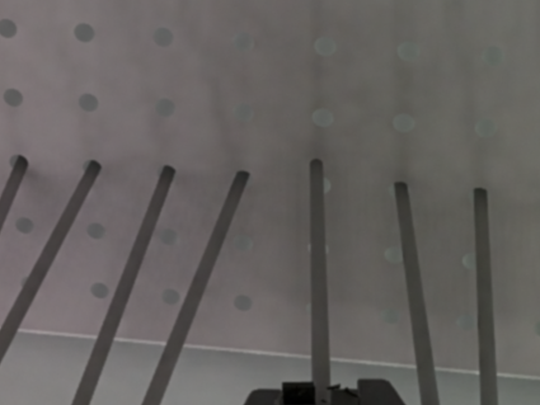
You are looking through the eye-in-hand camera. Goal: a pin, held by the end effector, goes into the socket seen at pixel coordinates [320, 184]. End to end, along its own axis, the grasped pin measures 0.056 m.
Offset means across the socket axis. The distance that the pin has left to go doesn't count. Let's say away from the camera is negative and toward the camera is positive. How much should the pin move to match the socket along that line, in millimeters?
-3.7 mm
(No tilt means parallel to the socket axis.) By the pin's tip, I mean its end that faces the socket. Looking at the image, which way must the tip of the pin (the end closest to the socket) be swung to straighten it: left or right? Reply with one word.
right
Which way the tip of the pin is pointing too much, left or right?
It points too much to the left.
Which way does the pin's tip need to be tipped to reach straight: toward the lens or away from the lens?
Toward the lens, by 6°.
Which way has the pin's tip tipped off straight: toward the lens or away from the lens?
Away from the lens, by 6°.
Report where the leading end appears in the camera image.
[316, 162]
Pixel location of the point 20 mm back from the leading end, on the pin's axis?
[318, 249]
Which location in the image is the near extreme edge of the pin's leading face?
[317, 156]
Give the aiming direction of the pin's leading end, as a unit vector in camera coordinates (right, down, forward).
[0.02, -0.32, 0.95]
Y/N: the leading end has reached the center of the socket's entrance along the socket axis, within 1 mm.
yes
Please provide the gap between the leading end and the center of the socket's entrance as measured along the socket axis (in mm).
0.8 mm
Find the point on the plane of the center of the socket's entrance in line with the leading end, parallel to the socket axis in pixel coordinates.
[316, 159]
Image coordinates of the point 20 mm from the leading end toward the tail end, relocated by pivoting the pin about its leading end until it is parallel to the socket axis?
[296, 261]
